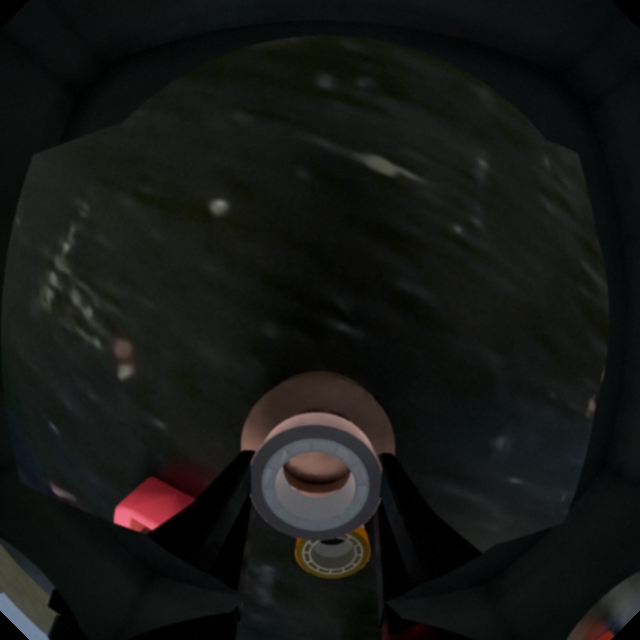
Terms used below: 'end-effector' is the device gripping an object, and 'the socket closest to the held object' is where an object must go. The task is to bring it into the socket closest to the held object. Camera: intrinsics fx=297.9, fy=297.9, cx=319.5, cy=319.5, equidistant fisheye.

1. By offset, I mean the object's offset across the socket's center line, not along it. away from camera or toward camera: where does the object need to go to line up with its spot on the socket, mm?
away from camera, 6 mm

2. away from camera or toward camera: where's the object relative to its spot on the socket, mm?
toward camera, 6 mm

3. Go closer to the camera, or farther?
Farther.
